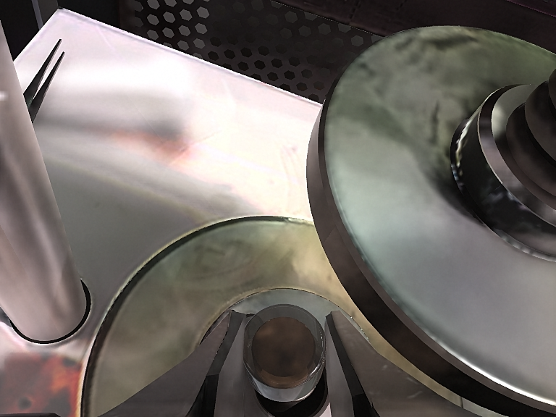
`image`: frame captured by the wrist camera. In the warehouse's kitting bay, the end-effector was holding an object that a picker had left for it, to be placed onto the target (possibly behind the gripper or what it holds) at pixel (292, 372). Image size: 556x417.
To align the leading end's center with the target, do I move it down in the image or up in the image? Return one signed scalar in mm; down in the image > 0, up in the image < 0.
0.1
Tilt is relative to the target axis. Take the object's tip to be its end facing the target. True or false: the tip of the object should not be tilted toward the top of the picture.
False
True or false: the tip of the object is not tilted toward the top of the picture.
True
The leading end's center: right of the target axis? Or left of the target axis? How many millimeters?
left, 6.9 mm
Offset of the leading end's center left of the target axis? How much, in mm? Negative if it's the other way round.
6.9
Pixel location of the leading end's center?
(283, 360)
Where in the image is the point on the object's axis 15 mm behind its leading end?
(283, 345)
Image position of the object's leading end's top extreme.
(283, 322)
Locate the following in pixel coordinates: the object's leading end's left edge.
(244, 361)
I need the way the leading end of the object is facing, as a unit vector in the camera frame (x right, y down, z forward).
[0.02, 0.55, 0.84]
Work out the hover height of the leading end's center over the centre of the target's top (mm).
16.5 mm
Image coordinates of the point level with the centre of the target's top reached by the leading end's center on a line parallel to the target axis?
(272, 371)
